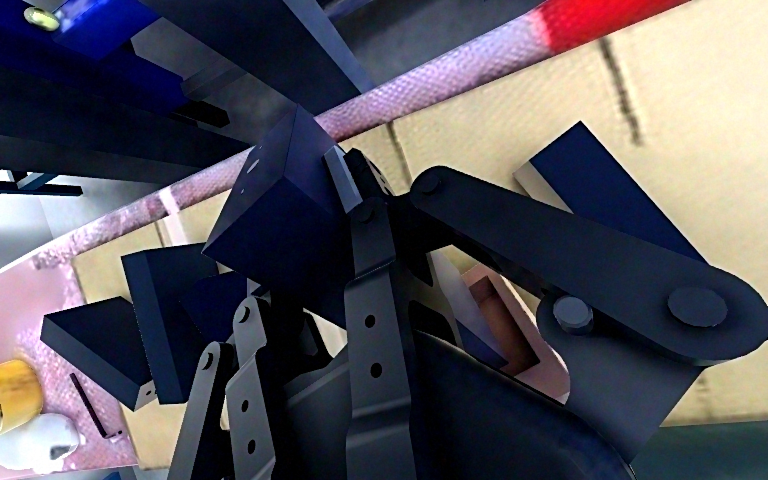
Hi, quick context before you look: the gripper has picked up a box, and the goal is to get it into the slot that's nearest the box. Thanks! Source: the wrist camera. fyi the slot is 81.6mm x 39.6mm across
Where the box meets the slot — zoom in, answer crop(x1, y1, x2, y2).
crop(170, 80, 570, 480)
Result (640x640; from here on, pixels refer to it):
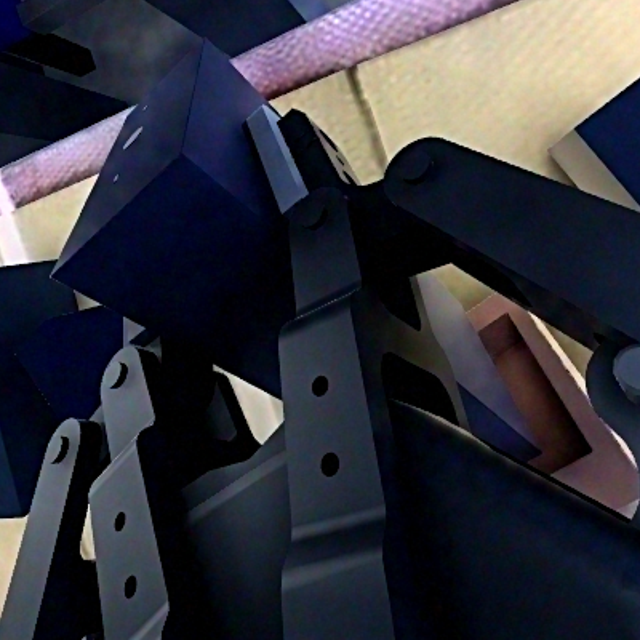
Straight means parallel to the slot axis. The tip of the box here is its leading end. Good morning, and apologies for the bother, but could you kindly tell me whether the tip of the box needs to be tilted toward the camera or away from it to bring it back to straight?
Toward
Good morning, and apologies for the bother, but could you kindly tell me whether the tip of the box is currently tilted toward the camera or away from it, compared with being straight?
Away
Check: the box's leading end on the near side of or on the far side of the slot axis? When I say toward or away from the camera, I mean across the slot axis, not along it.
far side
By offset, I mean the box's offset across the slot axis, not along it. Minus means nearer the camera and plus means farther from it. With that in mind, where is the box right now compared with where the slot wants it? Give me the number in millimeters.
+7 mm
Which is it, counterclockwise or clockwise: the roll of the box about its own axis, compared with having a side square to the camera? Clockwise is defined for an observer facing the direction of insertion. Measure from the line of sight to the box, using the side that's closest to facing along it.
clockwise
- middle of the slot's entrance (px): (500, 393)
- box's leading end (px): (459, 387)
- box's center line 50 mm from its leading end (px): (394, 333)
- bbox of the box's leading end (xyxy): [401, 302, 543, 496]
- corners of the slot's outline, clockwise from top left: (440, 356), (507, 311), (593, 451), (490, 507)
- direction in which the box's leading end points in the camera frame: [0.61, 0.55, 0.57]
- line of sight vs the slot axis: 46 deg
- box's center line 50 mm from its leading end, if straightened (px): (384, 313)
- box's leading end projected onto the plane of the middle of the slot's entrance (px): (474, 401)
